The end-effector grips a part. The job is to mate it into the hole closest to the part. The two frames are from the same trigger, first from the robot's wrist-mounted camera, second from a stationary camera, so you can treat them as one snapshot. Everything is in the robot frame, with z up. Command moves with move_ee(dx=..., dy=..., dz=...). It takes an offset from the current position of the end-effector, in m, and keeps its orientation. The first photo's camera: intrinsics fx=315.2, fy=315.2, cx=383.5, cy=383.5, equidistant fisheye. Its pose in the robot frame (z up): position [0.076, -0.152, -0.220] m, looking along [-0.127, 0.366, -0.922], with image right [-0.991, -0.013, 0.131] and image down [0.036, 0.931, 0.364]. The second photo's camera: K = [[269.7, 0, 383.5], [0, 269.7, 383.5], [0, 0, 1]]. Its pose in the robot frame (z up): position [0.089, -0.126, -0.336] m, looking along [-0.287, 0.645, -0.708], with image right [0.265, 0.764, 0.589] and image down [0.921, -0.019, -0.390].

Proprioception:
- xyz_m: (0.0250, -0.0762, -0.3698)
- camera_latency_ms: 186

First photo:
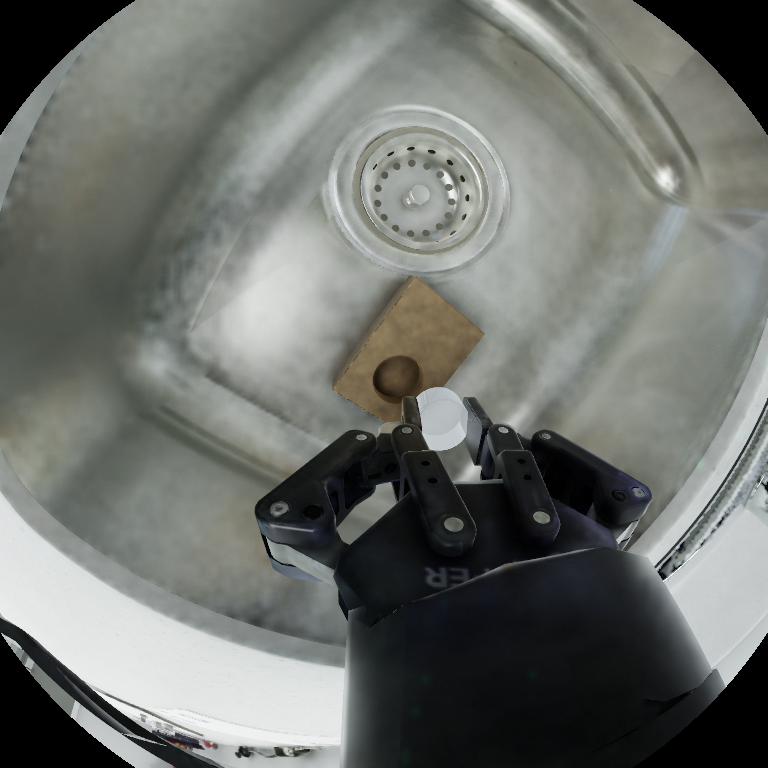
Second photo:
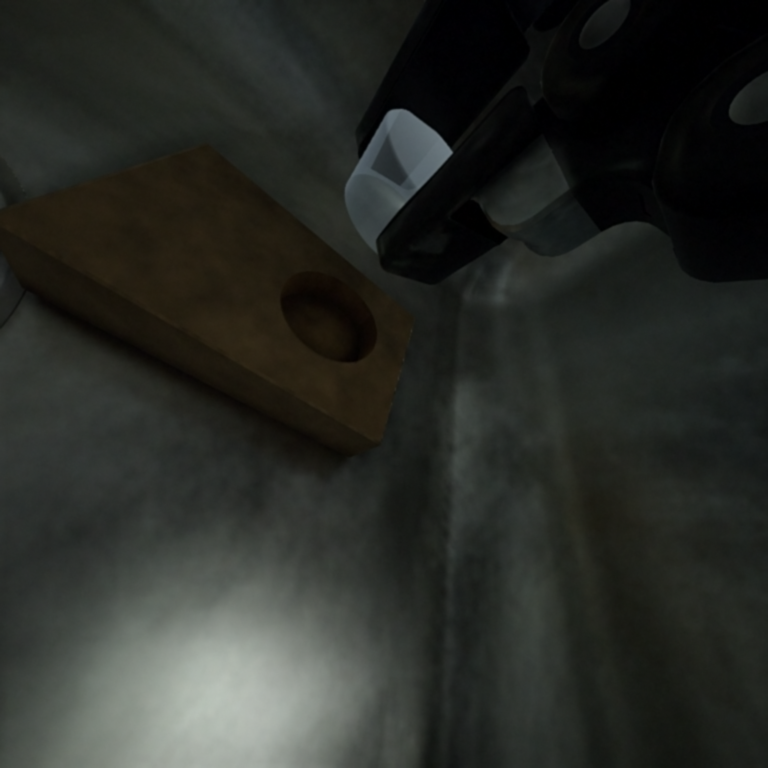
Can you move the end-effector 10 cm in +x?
move_ee(dx=0.1000, dy=0.0000, dz=0.0000)
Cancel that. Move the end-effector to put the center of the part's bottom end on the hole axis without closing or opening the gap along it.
move_ee(dx=0.0184, dy=-0.0115, dz=0.0000)
